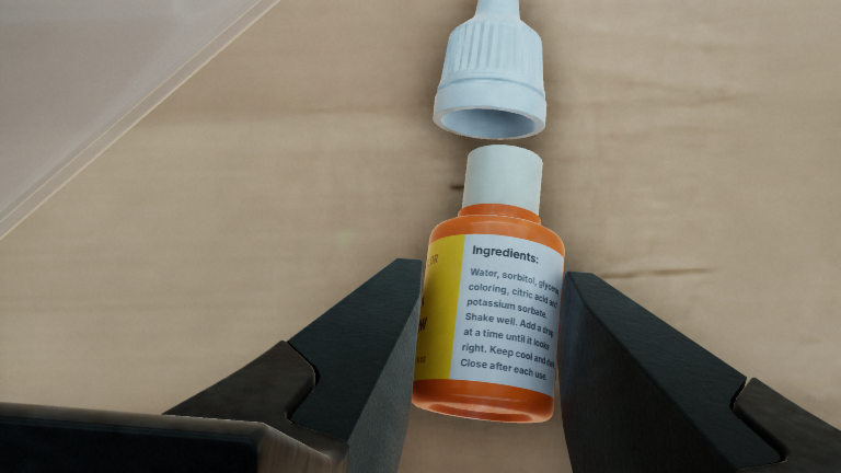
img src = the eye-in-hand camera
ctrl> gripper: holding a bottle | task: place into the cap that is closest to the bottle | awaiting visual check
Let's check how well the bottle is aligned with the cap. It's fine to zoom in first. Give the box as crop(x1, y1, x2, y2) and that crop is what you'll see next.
crop(310, 20, 760, 470)
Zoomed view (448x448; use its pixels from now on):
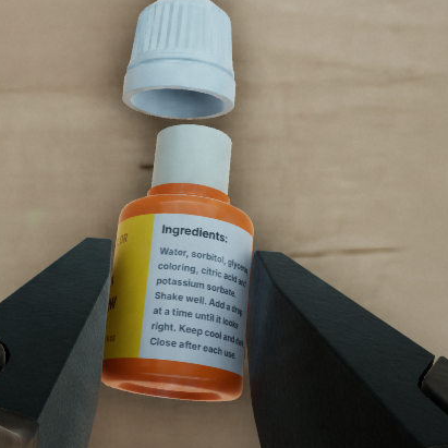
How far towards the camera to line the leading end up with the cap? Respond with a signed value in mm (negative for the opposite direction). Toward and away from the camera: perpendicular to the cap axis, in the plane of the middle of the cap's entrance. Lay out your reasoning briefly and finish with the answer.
Leading end at (194, 140), cap at (177, 103)
Gap along the axis ≈ 7.1 mm
Pushed straight in, it lands at (197, 93)
Its miss has a component of 11.7 px nearer to the camera
Scale that way ≈ 2.03 px/mm
Offset = 11.7 / 2.03 = 5.8 mm
Answer: -5.8
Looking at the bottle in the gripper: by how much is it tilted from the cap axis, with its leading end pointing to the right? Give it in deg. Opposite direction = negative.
1
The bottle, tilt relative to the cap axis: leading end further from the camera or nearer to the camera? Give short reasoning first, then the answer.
If it were straight, the bottle would be seen about 75° from end-on
It's seen about 66° from end-on
Its tail end leans 75 - 66 = 9° nearer to the camera, so its leading end points further from the camera
Answer: Further
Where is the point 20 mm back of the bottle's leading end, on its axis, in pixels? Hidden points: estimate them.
(181, 273)
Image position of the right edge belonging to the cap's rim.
(225, 107)
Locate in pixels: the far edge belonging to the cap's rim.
(177, 117)
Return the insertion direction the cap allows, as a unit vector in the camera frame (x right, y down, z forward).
[0.09, -0.98, 0.15]
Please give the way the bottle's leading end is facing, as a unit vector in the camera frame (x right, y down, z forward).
[0.12, -0.94, 0.31]
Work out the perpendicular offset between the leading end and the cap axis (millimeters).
6.4 mm
